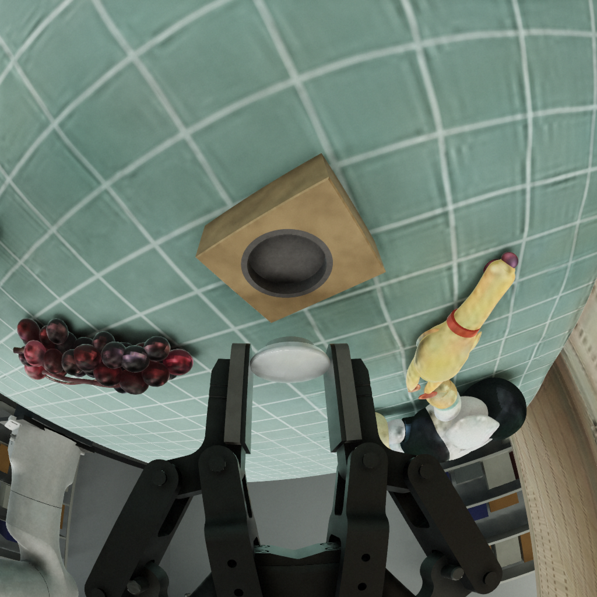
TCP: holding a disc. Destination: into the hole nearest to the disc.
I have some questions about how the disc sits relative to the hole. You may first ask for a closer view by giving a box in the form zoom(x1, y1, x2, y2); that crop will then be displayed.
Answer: zoom(200, 180, 440, 420)
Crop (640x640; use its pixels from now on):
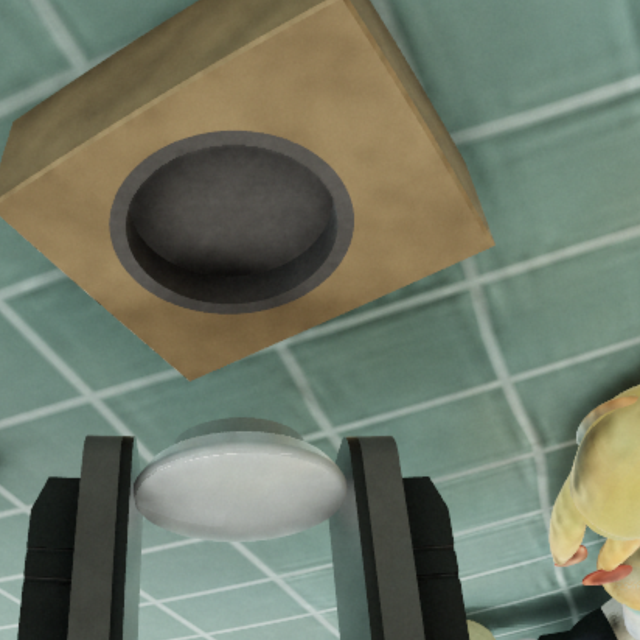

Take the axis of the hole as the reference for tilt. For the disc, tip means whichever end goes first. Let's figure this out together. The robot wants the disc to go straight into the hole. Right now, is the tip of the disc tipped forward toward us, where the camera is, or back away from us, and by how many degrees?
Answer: Forward toward us, 4 degrees.

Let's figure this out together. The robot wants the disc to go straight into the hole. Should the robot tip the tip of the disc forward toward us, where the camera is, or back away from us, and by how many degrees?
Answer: Back away from us, 4 degrees.

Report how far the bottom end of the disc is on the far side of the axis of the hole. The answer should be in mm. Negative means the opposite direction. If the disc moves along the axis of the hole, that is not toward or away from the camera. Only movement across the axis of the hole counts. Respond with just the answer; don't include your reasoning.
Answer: 15

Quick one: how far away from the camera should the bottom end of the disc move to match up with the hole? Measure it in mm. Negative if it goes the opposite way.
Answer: -15
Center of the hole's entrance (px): (232, 231)
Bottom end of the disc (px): (238, 451)
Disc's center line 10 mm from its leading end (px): (240, 516)
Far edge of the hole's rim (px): (234, 303)
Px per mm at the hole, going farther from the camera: 4.9
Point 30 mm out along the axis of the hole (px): (237, 389)
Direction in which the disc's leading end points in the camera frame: [-0.04, -0.79, 0.61]
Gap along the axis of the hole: 30 mm
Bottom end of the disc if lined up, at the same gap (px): (237, 389)
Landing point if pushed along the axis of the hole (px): (233, 298)
